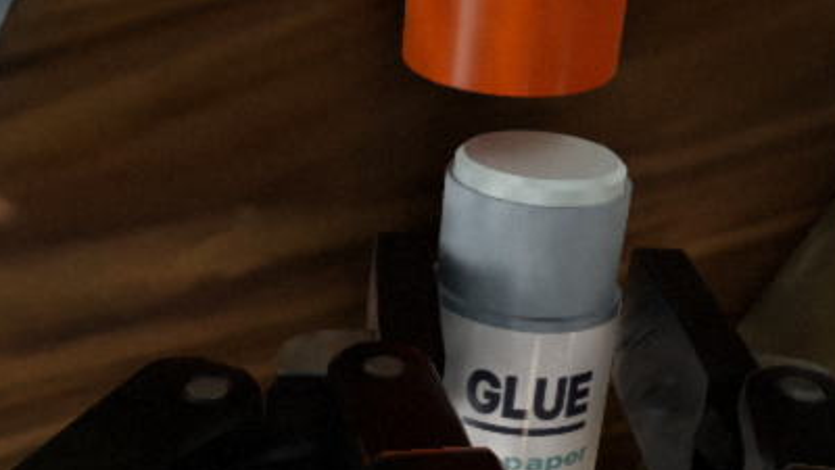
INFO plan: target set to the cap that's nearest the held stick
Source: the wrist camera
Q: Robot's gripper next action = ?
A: Swing the held stick's back end 4° to the far side, pivoting on its leading end. Shift the held stick 5.5 mm left and 0.8 mm to the far side. Then slide it straight in.

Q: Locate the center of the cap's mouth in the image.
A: [508, 61]

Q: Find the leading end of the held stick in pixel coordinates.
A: [541, 152]

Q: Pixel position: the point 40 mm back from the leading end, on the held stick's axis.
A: [508, 415]

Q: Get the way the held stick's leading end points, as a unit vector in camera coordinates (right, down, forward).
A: [0.05, -0.91, -0.41]

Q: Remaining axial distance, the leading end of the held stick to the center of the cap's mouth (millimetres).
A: 11.6 mm

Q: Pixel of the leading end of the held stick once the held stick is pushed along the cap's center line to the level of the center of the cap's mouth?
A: [551, 67]

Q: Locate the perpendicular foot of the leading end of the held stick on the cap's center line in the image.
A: [499, 146]

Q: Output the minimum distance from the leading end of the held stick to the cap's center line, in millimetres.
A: 5.6 mm
